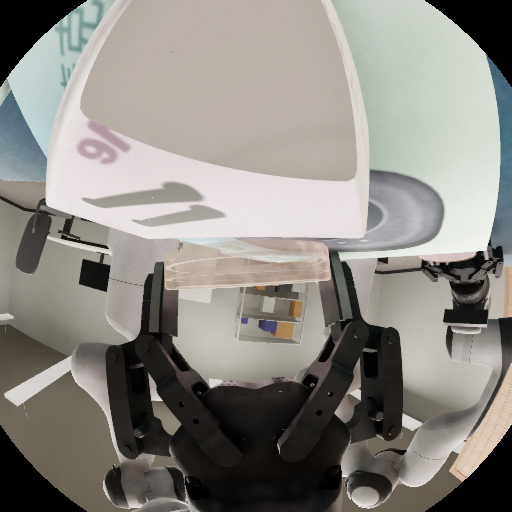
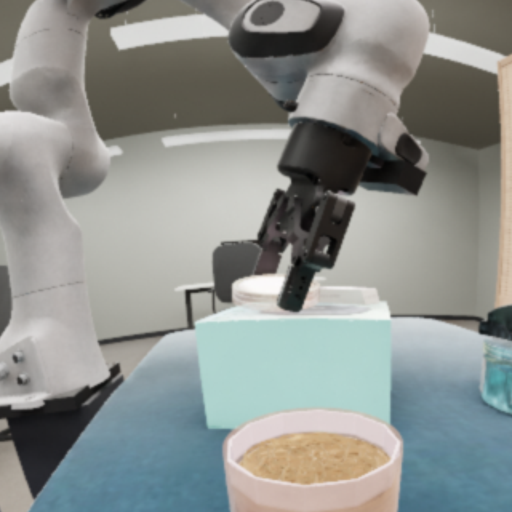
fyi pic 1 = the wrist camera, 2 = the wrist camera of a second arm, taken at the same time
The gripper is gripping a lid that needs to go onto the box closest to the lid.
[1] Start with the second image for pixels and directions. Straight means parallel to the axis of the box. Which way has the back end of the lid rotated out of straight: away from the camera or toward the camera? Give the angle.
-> Toward the camera, 11°
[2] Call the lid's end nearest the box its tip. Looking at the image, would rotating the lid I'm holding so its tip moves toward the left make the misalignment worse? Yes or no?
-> Yes
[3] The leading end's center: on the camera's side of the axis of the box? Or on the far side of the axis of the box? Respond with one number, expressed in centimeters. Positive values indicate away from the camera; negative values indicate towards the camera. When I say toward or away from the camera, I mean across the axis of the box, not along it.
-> -0.9
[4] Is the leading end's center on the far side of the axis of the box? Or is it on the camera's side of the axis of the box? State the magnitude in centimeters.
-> Camera's side, 0.9 cm
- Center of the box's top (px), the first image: (250, 220)
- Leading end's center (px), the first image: (246, 257)
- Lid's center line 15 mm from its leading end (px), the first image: (248, 286)
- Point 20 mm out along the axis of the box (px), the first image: (243, 271)
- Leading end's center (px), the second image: (275, 298)
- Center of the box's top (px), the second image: (305, 306)
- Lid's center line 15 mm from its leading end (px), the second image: (276, 283)
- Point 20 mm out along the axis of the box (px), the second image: (304, 286)
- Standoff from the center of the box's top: 1.0 cm
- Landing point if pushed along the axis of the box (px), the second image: (276, 308)
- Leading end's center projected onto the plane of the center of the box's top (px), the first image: (249, 238)
